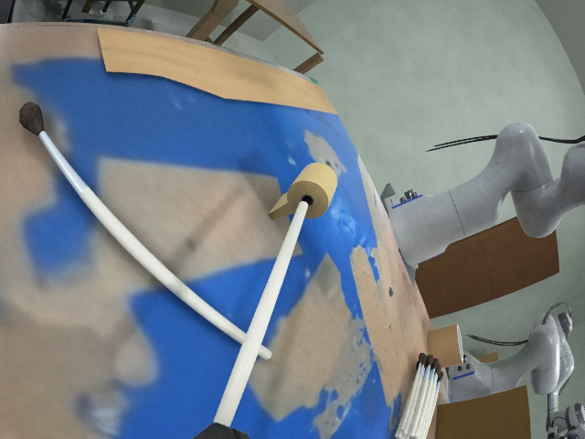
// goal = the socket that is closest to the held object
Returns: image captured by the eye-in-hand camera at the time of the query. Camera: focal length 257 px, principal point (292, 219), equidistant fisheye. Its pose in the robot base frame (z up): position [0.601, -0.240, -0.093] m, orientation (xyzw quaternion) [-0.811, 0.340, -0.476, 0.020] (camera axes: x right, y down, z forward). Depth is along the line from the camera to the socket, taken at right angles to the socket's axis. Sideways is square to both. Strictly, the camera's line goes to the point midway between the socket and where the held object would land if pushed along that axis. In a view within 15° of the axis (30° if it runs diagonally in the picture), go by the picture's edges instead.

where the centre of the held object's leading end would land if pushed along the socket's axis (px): (307, 197)
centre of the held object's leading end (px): (303, 204)
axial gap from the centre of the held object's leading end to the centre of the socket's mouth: 10 mm
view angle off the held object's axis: 35 degrees
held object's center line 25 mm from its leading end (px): (295, 226)
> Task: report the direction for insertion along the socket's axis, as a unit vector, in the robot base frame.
[1.00, 0.00, 0.00]
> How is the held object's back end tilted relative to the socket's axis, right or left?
right
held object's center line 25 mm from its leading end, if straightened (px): (292, 224)
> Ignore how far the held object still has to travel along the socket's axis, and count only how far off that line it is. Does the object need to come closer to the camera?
No.
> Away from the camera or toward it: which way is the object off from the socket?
toward
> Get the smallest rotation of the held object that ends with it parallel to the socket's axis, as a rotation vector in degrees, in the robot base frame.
[0, -2, -5]
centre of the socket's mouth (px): (307, 200)
